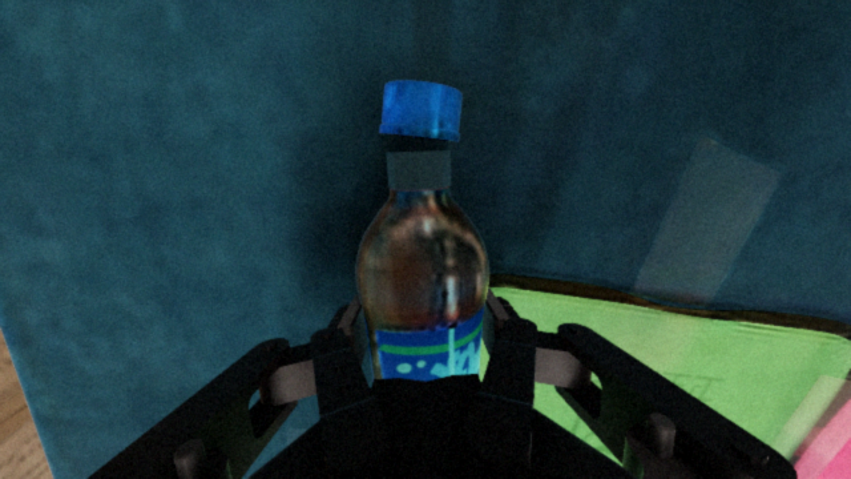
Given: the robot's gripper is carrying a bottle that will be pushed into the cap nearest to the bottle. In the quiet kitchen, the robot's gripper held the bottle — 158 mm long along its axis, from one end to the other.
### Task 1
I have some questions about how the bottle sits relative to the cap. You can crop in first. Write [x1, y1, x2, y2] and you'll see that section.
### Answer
[340, 90, 570, 320]
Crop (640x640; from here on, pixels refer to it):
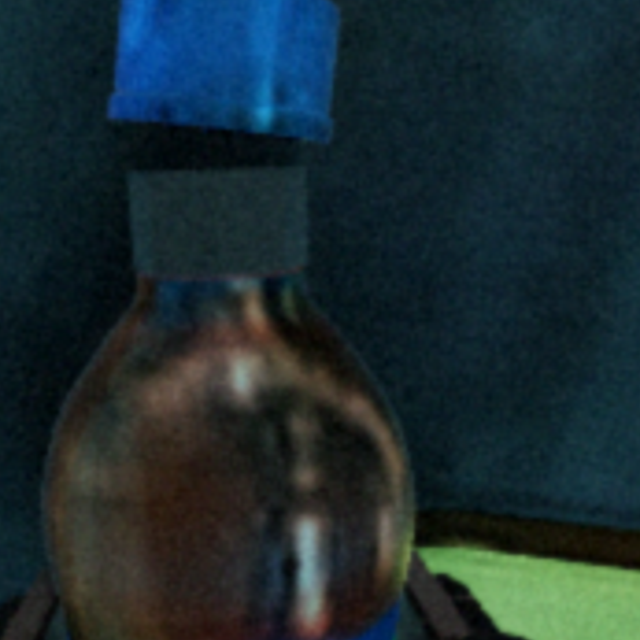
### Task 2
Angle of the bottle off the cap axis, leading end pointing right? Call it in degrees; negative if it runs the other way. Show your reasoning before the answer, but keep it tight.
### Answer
Leading end at (217, 169)
50 mm back along its center line: (229, 490)
If it were straight, that would be at (189, 486)
The difference has a component of 39.4 px right
At about 6.11 px/mm, that's 39.4 / 6.11 = 6.4 mm
Its tail end leans asin(6.4 / 50) = 7° that way, so its leading end points left
=> -7
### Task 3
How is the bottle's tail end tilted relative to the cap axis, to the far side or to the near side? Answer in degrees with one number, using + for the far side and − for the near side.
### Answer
-1
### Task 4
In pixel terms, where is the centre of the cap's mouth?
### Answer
(220, 130)
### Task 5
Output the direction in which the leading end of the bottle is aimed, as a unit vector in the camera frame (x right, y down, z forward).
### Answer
[-0.03, -0.95, -0.30]
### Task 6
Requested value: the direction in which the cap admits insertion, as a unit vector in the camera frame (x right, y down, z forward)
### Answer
[0.10, -0.94, -0.31]
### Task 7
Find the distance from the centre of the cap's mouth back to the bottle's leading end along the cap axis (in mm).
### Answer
5.3
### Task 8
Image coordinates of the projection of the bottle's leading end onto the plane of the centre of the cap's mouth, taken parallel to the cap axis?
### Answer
(220, 130)
